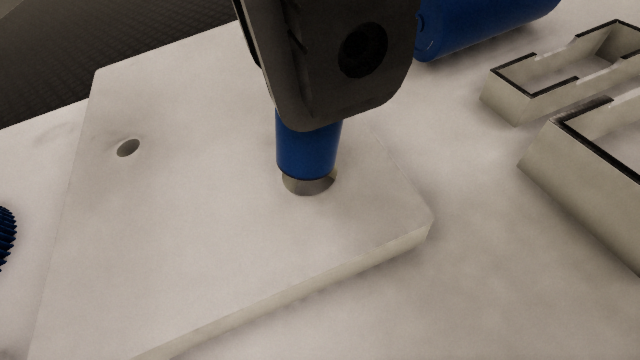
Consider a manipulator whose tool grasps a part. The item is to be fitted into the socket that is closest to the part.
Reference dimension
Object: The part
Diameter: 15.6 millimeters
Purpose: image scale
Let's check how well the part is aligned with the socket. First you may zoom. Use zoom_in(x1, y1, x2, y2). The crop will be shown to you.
zoom_in(250, 110, 400, 260)
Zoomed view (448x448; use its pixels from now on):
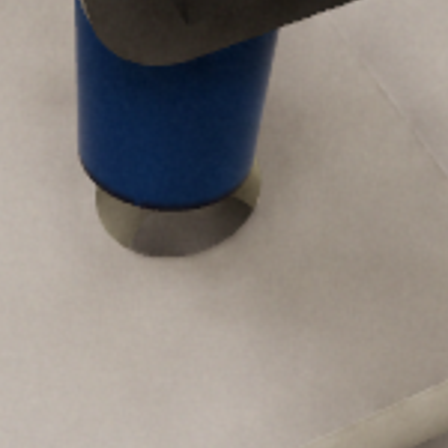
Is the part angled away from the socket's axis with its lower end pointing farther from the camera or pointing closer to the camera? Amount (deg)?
5 degrees closer
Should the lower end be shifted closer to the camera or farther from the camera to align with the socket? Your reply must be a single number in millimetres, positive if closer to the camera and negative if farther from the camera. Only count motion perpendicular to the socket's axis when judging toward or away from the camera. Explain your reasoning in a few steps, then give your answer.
Lower end at (166, 151), socket at (177, 185)
Gap along the axis ≈ 11.1 mm
Pushed straight in, it lands at (188, 220)
Its miss has a component of 36.9 px closer to the camera
Scale that way ≈ 7.89 px/mm
Offset = 36.9 / 7.89 = 4.7 mm
So: -4.7
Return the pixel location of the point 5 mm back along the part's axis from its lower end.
(170, 107)
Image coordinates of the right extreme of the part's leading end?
(249, 142)
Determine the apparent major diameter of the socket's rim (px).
167
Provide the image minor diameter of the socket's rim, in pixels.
132
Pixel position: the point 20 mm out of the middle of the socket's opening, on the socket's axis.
(131, 43)
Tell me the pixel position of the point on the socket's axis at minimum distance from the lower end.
(154, 114)
